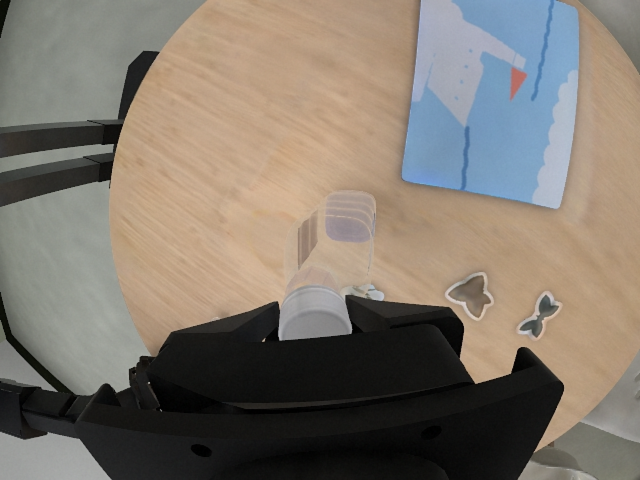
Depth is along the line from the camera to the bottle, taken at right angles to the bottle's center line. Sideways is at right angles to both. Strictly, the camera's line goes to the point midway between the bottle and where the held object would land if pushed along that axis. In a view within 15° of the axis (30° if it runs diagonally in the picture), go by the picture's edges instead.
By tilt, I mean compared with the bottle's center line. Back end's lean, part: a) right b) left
a
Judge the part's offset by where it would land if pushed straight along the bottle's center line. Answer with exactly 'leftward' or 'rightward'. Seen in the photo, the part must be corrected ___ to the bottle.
leftward
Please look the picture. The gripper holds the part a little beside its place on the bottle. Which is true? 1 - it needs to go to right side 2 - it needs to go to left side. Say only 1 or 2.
2
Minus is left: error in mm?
4.1 mm
